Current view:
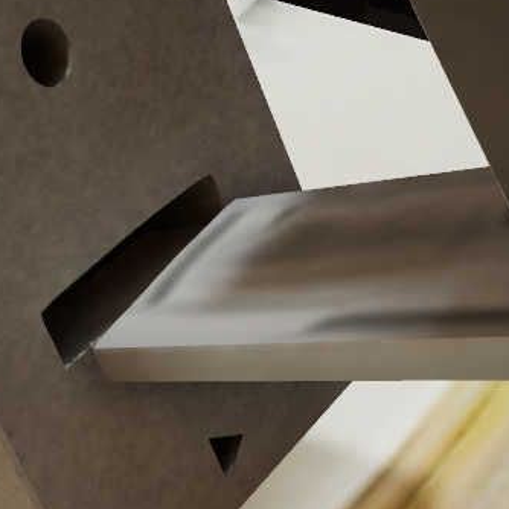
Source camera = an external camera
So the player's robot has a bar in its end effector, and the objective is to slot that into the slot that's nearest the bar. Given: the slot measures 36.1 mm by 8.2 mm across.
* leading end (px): (175, 283)
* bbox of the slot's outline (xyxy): [37, 168, 232, 369]
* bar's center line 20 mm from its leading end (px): (304, 274)
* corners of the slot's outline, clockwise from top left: (37, 310), (209, 168), (232, 222), (66, 369)
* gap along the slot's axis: 3.6 mm
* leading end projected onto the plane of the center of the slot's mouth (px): (154, 285)
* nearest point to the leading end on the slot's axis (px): (162, 261)

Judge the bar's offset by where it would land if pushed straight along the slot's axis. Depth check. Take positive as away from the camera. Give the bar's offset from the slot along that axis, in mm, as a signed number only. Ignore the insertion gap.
+1.9

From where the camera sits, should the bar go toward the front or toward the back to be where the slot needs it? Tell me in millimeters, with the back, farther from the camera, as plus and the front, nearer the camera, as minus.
-1.9 mm

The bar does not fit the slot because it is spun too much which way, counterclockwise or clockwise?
counterclockwise

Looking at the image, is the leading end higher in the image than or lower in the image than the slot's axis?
lower

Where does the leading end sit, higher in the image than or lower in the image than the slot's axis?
lower
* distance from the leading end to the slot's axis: 3.5 mm
